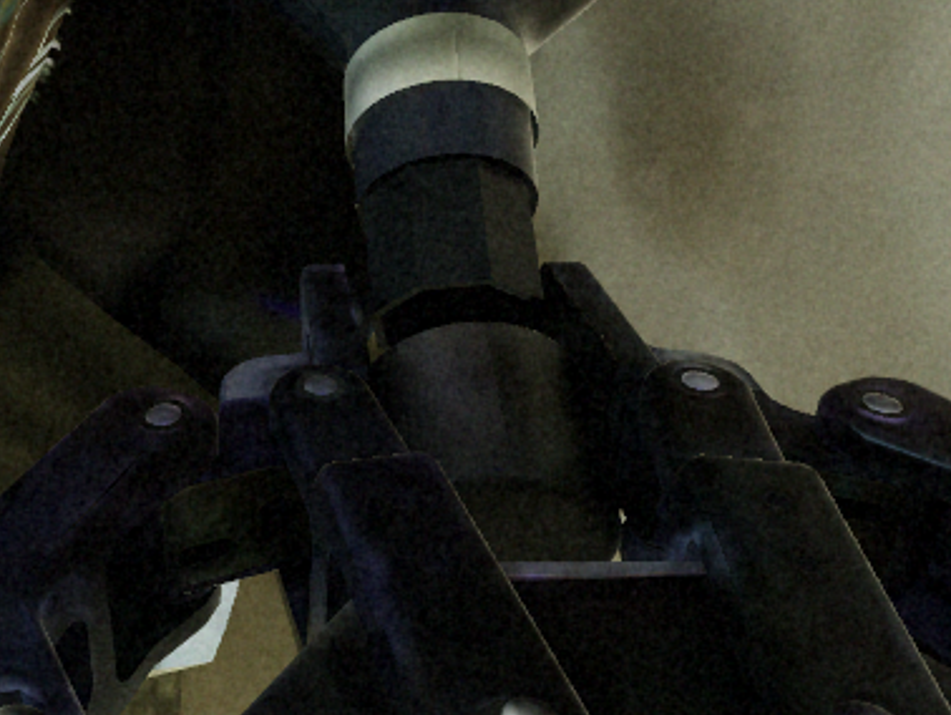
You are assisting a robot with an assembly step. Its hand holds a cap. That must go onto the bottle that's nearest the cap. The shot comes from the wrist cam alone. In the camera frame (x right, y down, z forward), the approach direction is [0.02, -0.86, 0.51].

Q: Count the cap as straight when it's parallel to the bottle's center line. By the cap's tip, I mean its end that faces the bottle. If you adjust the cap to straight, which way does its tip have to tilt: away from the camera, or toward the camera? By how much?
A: Toward the camera, 15.0 degrees
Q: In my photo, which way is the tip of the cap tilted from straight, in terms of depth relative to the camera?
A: Away from the camera
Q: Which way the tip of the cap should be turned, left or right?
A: It should be turned to the right.
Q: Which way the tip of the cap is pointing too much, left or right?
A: It points too much to the left.
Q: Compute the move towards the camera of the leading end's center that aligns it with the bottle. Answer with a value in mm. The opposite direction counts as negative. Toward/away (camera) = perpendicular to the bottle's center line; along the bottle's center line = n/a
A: -1.0
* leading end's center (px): (465, 398)
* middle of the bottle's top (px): (457, 324)
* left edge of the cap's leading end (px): (353, 412)
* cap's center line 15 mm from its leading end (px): (481, 485)
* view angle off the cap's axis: 50.6°
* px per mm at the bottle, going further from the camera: 3.2
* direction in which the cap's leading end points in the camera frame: [0.01, -0.69, 0.72]
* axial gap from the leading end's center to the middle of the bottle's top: 12.6 mm
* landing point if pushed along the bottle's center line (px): (457, 321)
